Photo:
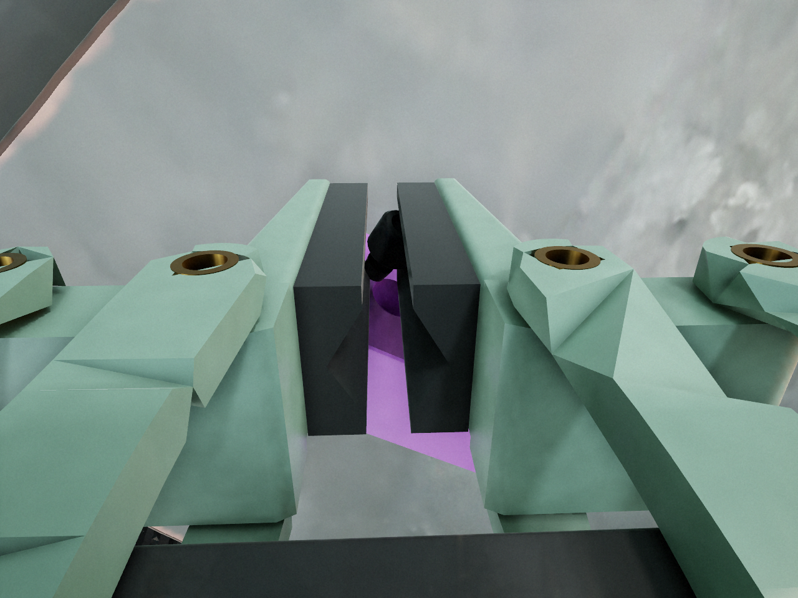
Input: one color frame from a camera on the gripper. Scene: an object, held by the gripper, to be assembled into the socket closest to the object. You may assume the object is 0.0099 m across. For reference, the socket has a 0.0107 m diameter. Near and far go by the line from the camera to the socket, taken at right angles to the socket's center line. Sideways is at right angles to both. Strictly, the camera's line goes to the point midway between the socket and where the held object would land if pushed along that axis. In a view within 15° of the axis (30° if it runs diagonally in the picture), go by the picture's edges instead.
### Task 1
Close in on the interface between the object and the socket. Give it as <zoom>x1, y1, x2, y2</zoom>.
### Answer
<zoom>290, 160, 480, 350</zoom>
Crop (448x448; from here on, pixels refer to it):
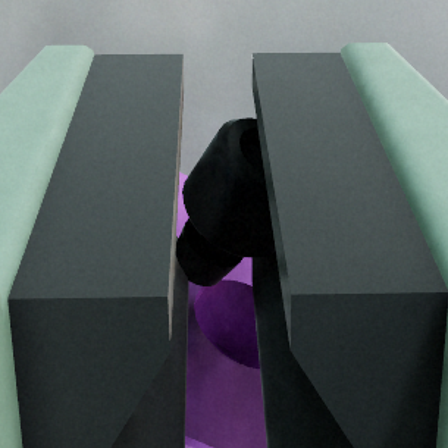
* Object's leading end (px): (195, 267)
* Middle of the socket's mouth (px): (246, 323)
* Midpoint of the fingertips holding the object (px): (219, 181)
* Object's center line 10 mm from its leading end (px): (249, 192)
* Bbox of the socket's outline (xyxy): [194, 279, 297, 369]
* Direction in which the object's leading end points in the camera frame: [-0.49, 0.60, 0.63]
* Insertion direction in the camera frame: [-0.46, 0.62, 0.63]
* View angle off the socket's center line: 51 degrees
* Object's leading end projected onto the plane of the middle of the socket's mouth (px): (179, 291)
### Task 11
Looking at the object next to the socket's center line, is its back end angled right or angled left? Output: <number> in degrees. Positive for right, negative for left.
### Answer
+2
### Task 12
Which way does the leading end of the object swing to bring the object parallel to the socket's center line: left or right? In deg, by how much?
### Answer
Right, 2 degrees
